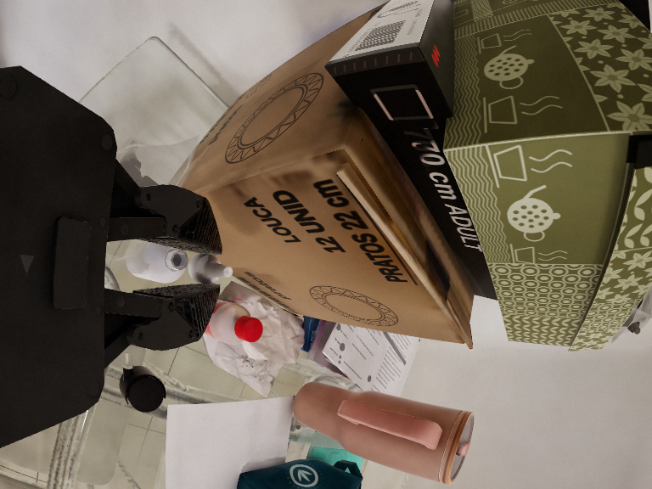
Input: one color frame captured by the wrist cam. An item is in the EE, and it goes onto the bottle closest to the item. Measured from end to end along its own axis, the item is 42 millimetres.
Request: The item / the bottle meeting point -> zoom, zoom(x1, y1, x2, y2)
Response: zoom(140, 220, 240, 320)
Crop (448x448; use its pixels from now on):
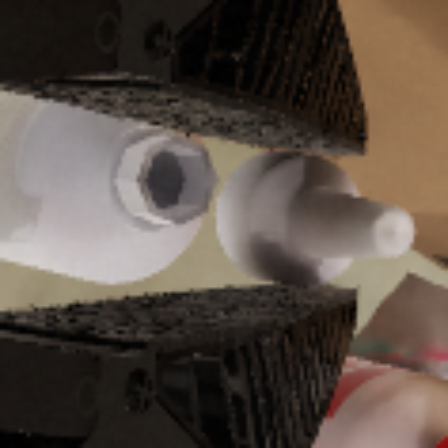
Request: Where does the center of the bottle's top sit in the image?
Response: (178, 180)
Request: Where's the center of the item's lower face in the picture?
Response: (273, 216)
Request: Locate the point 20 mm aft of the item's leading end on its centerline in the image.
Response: (325, 223)
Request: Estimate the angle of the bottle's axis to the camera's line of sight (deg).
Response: 22
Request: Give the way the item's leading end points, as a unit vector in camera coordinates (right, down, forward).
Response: [-0.71, 0.02, 0.71]
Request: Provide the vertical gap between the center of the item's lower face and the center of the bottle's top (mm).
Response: 25.4
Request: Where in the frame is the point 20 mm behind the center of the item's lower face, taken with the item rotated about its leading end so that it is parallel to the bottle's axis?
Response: (335, 220)
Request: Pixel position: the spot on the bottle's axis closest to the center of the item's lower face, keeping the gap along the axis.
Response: (240, 181)
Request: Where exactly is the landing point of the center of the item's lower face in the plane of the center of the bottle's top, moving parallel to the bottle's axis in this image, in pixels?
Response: (208, 212)
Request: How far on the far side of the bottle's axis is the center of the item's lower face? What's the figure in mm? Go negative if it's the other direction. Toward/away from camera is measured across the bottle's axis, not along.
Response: 5.7
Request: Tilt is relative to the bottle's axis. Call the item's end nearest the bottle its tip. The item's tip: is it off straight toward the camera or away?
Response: Away, by 4°.
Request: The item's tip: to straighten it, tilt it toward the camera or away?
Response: Toward, by 4°.
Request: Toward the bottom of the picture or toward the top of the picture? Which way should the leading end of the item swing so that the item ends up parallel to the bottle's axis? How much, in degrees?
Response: 1° down
